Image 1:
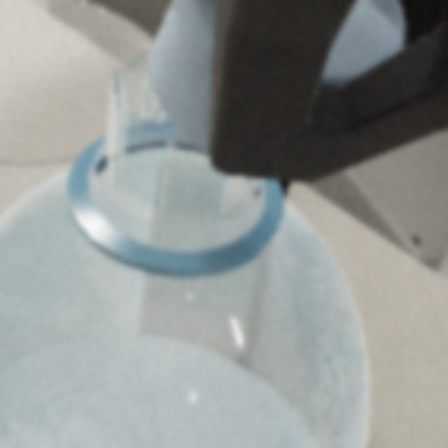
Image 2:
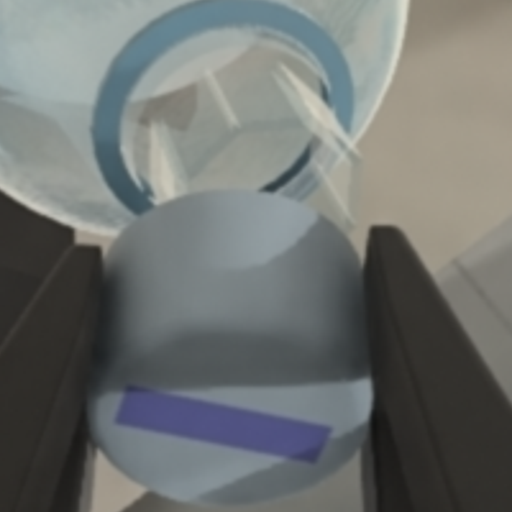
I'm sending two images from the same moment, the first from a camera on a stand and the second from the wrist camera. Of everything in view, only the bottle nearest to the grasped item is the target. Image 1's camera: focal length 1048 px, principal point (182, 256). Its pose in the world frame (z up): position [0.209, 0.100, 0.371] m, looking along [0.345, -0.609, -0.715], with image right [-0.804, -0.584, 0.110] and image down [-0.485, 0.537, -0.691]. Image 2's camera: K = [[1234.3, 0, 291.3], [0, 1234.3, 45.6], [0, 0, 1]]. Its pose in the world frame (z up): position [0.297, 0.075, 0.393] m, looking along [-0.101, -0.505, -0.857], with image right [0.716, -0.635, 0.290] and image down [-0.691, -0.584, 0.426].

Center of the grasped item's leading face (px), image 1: (254, 84)
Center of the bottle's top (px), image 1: (190, 92)
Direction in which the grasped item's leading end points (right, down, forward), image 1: [-0.27, 0.48, 0.83]
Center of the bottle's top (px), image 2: (269, 204)
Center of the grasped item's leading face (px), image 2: (232, 292)
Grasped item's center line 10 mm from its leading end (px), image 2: (231, 363)
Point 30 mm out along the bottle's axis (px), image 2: (362, 385)
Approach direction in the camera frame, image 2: [-0.29, -0.43, 0.86]
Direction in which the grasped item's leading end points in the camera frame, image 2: [-0.03, -0.55, 0.84]
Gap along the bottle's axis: 5.2 mm
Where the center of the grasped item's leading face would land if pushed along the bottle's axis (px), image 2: (220, 263)
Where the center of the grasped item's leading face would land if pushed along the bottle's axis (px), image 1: (248, 115)
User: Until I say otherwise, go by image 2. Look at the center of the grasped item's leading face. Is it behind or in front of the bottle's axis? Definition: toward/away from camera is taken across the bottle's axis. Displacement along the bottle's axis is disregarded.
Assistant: Behind
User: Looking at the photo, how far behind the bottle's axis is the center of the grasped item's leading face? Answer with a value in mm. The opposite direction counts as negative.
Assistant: +4.5
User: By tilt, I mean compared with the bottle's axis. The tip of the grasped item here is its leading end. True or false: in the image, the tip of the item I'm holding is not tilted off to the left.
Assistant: True
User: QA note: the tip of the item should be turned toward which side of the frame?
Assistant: Left
